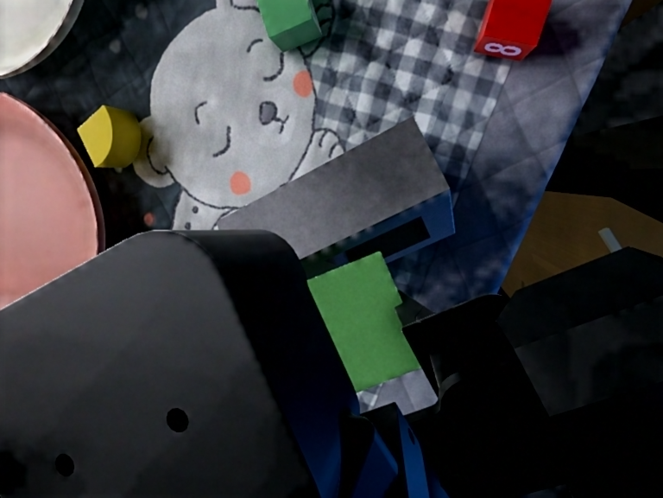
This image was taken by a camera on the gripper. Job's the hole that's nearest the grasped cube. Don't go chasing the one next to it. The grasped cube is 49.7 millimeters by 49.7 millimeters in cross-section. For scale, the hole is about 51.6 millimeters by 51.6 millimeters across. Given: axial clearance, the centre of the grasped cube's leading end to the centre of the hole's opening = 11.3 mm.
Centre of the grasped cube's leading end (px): [333, 281]
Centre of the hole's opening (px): [382, 248]
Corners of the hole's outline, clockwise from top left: [324, 260], [421, 215], [430, 237], [353, 272]
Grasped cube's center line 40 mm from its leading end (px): [364, 360]
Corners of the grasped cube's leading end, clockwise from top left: [273, 293], [380, 250], [380, 272], [298, 305]
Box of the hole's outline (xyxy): [324, 215, 430, 272]

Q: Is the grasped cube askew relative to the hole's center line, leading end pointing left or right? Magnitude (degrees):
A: Left, 1°

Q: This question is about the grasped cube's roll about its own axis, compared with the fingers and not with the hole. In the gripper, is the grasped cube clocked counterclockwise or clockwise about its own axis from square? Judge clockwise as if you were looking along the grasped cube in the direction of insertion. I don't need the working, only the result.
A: Clockwise

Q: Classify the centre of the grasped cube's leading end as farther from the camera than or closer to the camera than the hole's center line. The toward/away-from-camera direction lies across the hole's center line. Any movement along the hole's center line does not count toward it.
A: Closer

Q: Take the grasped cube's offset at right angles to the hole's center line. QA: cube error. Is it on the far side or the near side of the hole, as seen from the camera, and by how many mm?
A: Near side, 18.8 mm

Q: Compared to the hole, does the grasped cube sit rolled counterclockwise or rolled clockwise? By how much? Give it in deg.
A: Clockwise, 13°
